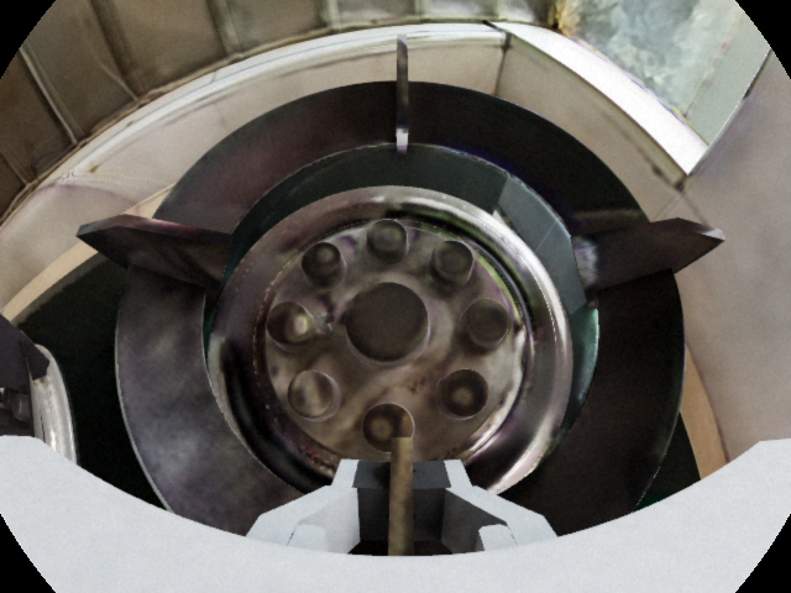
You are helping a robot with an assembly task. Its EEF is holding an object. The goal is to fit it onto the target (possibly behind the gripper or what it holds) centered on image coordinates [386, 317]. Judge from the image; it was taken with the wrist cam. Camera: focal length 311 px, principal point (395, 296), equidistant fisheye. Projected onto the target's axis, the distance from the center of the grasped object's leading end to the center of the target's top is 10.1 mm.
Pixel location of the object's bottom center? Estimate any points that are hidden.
(401, 304)
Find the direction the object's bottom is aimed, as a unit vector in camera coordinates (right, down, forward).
[0.01, 0.41, 0.91]
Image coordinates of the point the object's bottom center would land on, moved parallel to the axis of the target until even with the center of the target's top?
(401, 312)
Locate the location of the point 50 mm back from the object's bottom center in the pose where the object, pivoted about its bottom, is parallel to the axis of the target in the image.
(403, 243)
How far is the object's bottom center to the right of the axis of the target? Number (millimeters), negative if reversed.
+7.2
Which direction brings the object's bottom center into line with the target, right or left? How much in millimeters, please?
Left, 7.2 mm
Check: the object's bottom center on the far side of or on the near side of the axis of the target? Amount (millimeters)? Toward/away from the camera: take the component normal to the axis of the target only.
Far side, 2.3 mm
